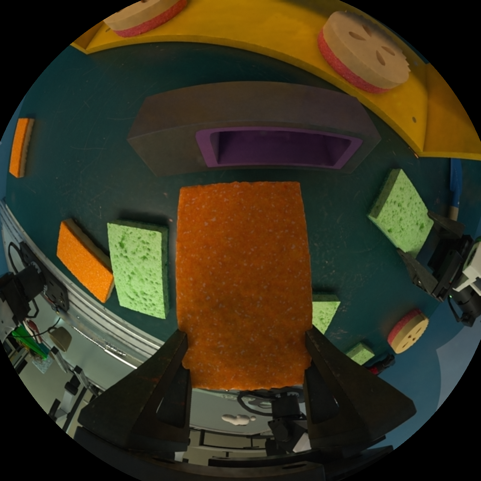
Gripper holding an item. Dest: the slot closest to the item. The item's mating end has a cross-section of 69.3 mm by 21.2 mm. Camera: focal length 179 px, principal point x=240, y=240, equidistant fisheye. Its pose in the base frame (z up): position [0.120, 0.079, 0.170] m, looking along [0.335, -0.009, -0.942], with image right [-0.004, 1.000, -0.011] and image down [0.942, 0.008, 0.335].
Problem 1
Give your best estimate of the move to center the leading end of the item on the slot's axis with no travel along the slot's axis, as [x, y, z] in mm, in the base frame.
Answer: [-12.2, 23.8, 18.4]
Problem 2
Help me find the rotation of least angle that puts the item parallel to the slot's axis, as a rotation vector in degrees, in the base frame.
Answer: [0, 0, 0]
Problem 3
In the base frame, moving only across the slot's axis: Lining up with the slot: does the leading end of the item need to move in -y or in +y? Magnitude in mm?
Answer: +y, 24 mm
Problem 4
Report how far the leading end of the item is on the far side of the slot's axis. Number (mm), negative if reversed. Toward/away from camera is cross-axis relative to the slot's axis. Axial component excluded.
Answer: 19
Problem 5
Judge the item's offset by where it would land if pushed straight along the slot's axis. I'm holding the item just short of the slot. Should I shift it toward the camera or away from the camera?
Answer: I should shift it toward the camera.
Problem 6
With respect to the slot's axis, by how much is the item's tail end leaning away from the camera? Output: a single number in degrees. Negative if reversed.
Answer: 0
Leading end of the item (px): x=239, y=189
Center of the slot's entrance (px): x=282, y=148
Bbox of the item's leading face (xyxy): [179, 180, 299, 200]
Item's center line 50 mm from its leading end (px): x=242, y=274
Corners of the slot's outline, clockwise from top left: x=208, y=132, x=353, y=140, x=334, y=166, x=216, y=164
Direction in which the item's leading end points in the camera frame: [-0.04, -0.98, 0.21]
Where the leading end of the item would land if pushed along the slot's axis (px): x=239, y=170
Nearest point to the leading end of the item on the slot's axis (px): x=286, y=168
